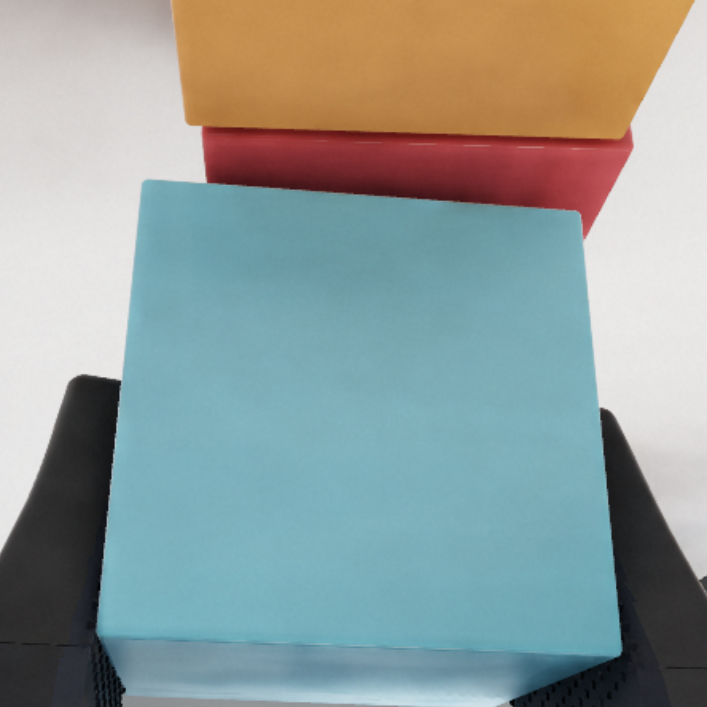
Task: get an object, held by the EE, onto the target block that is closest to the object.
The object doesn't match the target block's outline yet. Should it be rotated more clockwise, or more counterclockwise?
It should be rotated more counterclockwise.
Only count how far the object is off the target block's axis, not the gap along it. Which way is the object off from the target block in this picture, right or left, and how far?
Left, 6.5 mm
